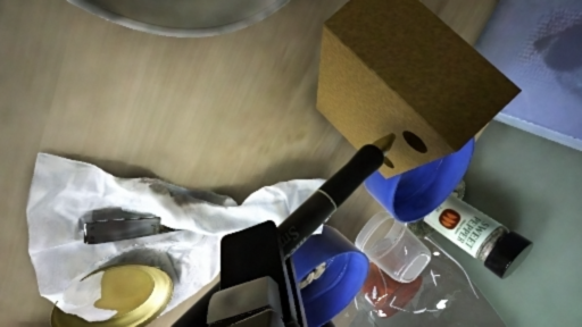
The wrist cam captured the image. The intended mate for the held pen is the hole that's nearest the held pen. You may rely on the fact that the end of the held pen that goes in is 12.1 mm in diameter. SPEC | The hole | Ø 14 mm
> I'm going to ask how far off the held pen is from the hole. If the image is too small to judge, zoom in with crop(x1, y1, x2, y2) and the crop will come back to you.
crop(300, 70, 440, 210)
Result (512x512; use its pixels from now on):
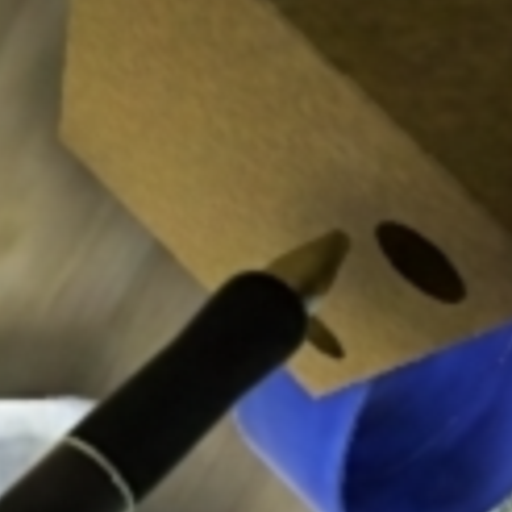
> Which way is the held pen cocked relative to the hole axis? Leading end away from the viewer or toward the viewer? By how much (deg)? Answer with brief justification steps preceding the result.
If it were straight, the held pen would be seen about 69° from end-on
It's seen about 53° from end-on
Its tail end leans 69 - 53 = 16° toward the viewer, so its leading end points away from the viewer
Answer: 16° away
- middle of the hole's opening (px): [419, 262]
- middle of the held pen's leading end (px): [342, 237]
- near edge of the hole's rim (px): [437, 248]
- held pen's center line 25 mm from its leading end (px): [216, 359]
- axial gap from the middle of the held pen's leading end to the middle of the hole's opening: 5.3 mm
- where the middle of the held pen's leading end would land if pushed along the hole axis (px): [372, 210]
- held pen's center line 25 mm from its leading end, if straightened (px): [199, 371]
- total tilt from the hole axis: 16°
